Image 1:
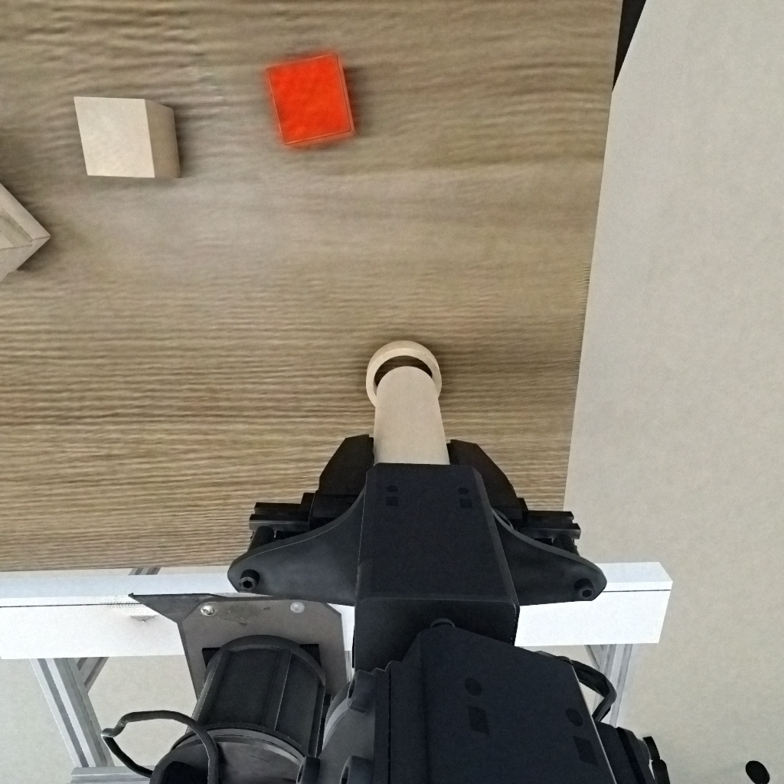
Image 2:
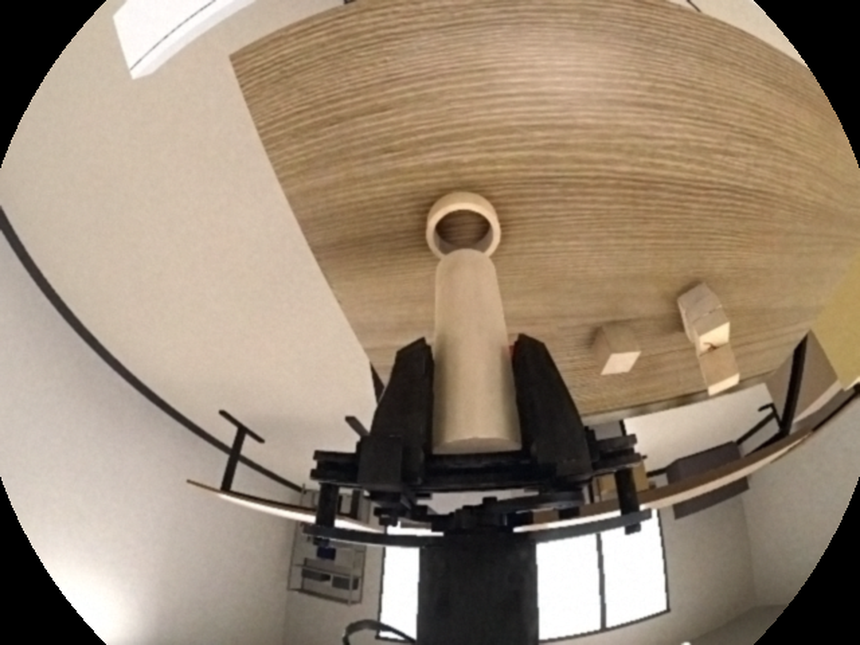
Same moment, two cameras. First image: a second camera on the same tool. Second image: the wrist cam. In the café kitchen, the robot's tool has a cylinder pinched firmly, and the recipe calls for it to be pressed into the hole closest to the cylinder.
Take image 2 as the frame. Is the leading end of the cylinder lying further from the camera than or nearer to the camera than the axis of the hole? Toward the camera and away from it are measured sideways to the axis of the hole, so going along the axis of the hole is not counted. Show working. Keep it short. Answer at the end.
Image 2: leading end at (465, 272), hole at (463, 236)
Image 1: leading end at (406, 393), hole at (403, 384)
Let g be the gap along the axis, d the offset away from image 2's camera, and s the offset to the right in image 2
s ≈ -0.4 mm
In image 2 it looks 18.2 mm out along the axis: 0.53 g + 0.85 d = 18.2
In image 1 it looks 4.6 mm out along the axis: 0.37 g - 0.92 d - 0.1 s = 4.6
Solving: g = 25.7 mm, d = 5.4 mm
=> further
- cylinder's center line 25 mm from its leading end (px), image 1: (407, 416)
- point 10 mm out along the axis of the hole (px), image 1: (404, 391)
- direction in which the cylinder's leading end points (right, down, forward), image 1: [0.00, -0.40, 0.92]
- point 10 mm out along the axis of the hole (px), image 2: (464, 246)
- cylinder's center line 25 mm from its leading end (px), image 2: (468, 308)
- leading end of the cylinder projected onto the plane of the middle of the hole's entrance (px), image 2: (463, 244)
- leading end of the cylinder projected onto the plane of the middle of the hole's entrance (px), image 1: (404, 375)
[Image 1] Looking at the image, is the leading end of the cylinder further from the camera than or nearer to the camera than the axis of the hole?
nearer
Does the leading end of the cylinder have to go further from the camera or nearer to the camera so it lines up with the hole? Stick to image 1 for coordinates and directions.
further
